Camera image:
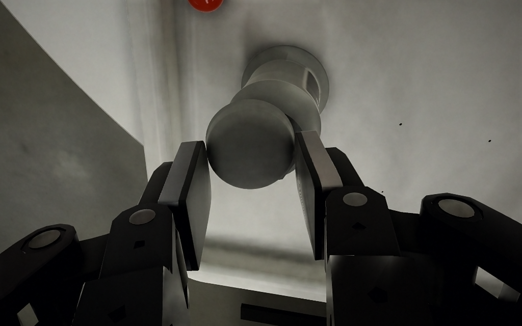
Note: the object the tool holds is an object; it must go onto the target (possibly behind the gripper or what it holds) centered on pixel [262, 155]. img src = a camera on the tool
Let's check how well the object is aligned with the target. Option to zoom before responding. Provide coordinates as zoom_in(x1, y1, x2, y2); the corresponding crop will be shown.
zoom_in(160, 60, 350, 250)
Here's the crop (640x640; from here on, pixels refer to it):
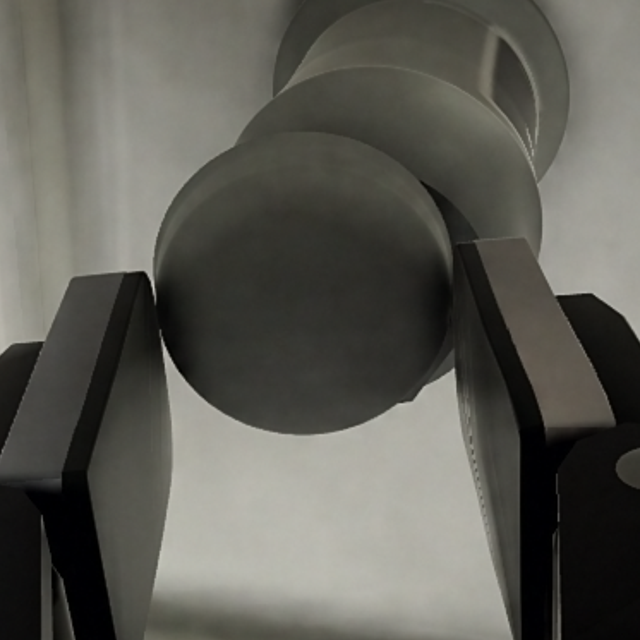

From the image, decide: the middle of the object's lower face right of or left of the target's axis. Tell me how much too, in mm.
5.8 mm left

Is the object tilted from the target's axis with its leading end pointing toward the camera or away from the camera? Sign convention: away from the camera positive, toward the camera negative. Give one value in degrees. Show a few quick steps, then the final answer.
Leading end at [303, 275]
10 mm back along its center line: [304, 320]
If it were straight, that would be at [282, 326]
The difference has a component of 11.4 px toward the camera
At about 9.06 px/mm, that's 11.4 / 9.06 = 1.3 mm
Its rear end leans asin(1.3 / 10) = 7° that way, so its leading end points away from the camera
Answer: 7

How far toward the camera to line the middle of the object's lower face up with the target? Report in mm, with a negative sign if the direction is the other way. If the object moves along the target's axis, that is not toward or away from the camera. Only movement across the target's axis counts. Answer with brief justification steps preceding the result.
Leading end at [303, 275], target at [346, 321]
Gap along the axis ≈ 6.1 mm
Pushed straight on, it lands at [315, 247]
Its miss has a component of 58.8 px toward the camera
Scale that way ≈ 8.18 px/mm
Offset = 58.8 / 8.18 = 7.2 mm
Answer: -7.2

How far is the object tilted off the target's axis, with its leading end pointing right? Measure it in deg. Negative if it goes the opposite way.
-10
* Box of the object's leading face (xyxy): [154, 131, 453, 404]
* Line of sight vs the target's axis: 32°
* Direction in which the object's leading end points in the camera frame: [-0.03, -0.47, 0.88]
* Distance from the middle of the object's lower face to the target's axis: 9.2 mm
